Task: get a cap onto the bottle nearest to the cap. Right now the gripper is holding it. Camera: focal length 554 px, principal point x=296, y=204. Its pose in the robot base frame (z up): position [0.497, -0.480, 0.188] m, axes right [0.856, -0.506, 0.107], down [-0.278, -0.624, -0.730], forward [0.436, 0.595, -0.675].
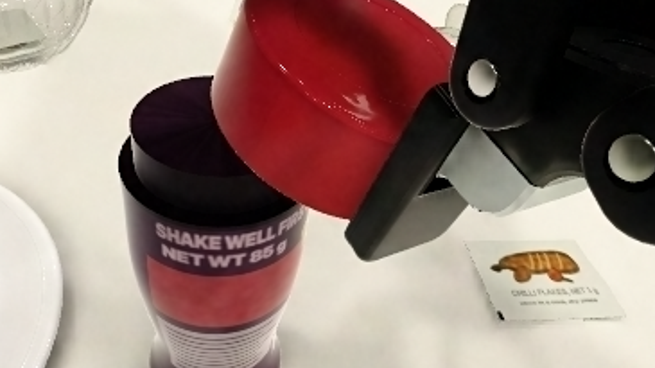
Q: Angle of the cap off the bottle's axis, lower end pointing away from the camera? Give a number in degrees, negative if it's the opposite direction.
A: 5

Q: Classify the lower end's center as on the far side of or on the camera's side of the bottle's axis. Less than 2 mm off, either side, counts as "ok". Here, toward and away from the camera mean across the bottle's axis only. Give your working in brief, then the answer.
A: Lower end at x=327, y=126, bottle at x=220, y=120
Gap along the axis ≈ 12.9 mm
Pushed straight on, it lands at x=318, y=174
Its miss has a component of 44.0 px towards the camera
Scale that way ≈ 2.61 px/mm
Offset = 44.0 / 2.61 = 16.9 mm
Answer: camera's side

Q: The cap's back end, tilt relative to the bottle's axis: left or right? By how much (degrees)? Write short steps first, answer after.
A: Lower end at x=327, y=126
20 mm back along its center line: x=375, y=47
If it were straight, that would be at x=343, y=34
The difference has a component of 32.5 px right
At about 5.49 px/mm, that's 32.5 / 5.49 = 5.9 mm
Its back end leans asin(5.9 / 20) = 17° that way, so its lower end points left
Answer: right, 17°

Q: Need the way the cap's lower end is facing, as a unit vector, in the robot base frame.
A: [-0.21, 0.23, -0.95]

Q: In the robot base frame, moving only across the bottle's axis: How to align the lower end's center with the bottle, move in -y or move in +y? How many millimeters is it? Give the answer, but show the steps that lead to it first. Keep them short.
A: Move right ≈ -23.7 mm, along [0.85, -0.52, 0.00]
Move away from the camera ≈ 16.8 mm, along [0.52, 0.85, 0.00]
y: -23.7 × -0.52 + 16.8 × 0.85 = 26.6 mm
Answer: +y, 26.6 mm

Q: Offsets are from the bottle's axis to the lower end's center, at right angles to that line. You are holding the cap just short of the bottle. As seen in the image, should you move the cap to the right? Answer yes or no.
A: No

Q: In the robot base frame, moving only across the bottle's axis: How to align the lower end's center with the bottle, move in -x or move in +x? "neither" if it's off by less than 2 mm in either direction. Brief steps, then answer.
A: Move right ≈ -23.7 mm, along [0.85, -0.52, 0.00]
Move away from the camera ≈ 16.8 mm, along [0.52, 0.85, 0.00]
x: -23.7 × 0.85 + 16.8 × 0.52 = -11.4 mm
Answer: -x

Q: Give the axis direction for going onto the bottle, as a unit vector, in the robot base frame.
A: [0.00, 0.00, -1.00]

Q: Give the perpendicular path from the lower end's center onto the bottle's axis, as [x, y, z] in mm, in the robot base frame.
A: [-11.4, 26.7, 0.0]
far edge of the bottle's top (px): x=229, y=75
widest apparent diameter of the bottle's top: 178 px
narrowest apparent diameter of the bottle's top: 102 px
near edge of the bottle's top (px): x=208, y=177
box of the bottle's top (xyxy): [129, 75, 307, 177]
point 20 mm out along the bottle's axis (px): x=221, y=43
